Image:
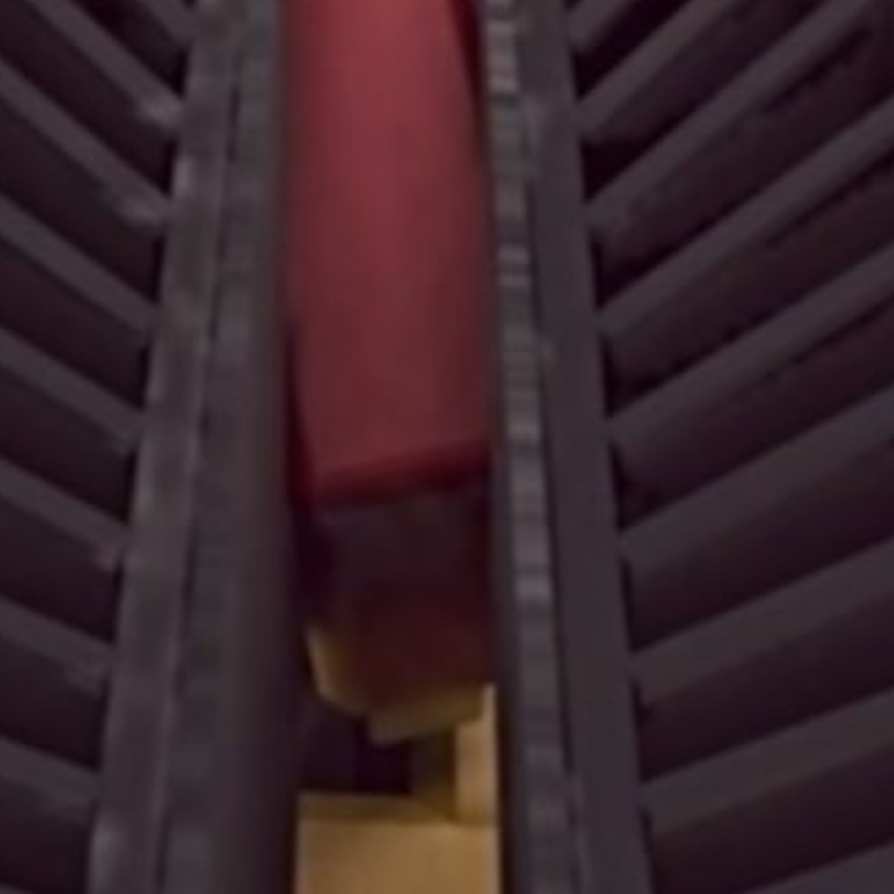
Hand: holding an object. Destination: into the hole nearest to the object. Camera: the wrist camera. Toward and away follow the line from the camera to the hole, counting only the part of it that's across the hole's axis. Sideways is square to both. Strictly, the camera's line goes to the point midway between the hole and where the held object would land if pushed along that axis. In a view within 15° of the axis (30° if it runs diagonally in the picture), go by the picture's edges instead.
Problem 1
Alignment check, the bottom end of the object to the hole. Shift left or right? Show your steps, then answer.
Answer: Lower end at [394, 585], hole at [339, 618]
Gap along the axis ≈ 2.7 mm
Pushed straight in, it lands at [383, 611]
Its miss has a component of 37.7 px right
Scale that way ≈ 26.35 px/mm
Offset = 37.7 / 26.35 = 1.4 mm
=> left

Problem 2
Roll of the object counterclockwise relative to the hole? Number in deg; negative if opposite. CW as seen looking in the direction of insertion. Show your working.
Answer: Across its lower end, its midline runs from [337, 598] to [452, 572]
Matched to the hole, that would run from [336, 585] to [453, 585]
So it's rolled about 13° counterclockwise
=> 13

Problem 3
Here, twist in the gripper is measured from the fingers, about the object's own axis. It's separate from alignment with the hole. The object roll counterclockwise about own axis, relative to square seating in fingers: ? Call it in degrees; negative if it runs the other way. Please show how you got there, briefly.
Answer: Across its lower end, its midline runs from [337, 598] to [452, 572]
Square in the fingers, that would run from [336, 586] to [453, 585]
So it's rolled about 12° counterclockwise
=> 12

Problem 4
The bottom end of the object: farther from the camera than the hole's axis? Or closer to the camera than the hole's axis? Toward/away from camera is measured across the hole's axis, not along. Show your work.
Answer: Lower end at [394, 585], hole at [339, 618]
Gap along the axis ≈ 2.7 mm
Pushed straight in, it lands at [383, 611]
Its miss has a component of 24.0 px farther from the camera
Scale that way ≈ 24.59 px/mm
Offset = 24.0 / 24.59 = 1.0 mm
=> farther

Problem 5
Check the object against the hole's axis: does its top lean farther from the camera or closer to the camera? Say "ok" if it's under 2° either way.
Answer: closer

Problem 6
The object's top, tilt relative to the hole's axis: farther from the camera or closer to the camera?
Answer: closer

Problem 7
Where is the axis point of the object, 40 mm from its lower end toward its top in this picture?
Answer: [373, 209]

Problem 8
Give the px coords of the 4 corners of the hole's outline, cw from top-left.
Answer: [242, 435], [436, 446], [443, 811], [236, 802]

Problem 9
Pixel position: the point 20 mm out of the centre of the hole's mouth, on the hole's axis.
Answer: [428, 399]

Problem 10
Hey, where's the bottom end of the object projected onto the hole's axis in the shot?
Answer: [350, 592]
